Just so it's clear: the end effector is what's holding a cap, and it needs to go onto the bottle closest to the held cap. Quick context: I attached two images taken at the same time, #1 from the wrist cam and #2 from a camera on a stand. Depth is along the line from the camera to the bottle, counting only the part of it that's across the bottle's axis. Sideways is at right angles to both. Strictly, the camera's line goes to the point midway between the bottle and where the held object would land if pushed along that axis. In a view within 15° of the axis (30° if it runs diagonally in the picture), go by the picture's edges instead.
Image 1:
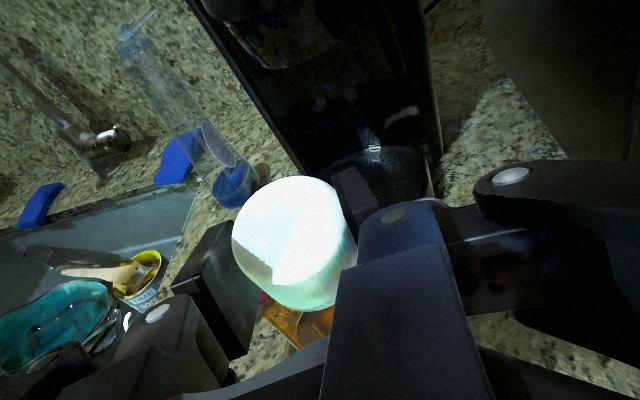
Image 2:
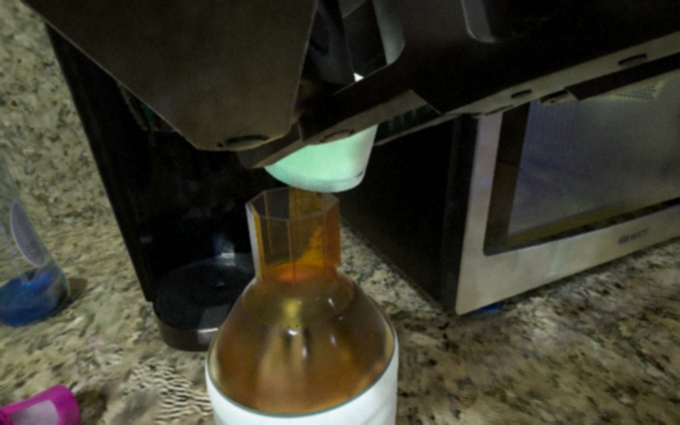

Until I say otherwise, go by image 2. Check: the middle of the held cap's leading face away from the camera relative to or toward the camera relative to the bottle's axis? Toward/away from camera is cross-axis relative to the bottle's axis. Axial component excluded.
Away

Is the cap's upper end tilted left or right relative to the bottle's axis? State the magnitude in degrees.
Right, 13.0 degrees

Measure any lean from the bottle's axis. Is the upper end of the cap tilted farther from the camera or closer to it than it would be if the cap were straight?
closer

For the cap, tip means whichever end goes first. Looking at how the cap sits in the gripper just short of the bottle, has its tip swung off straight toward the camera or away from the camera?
Its tip has swung 12.4° away from the camera.
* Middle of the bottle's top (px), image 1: (298, 292)
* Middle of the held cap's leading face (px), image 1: (312, 259)
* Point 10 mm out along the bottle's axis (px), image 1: (284, 275)
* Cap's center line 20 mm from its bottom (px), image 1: (293, 232)
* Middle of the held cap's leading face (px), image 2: (313, 163)
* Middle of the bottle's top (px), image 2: (292, 201)
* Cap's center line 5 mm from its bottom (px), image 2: (316, 147)
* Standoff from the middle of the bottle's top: 9.2 mm
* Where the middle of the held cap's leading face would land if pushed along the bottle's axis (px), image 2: (315, 192)
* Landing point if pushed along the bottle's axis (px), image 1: (323, 276)

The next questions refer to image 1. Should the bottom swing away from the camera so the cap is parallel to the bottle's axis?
No
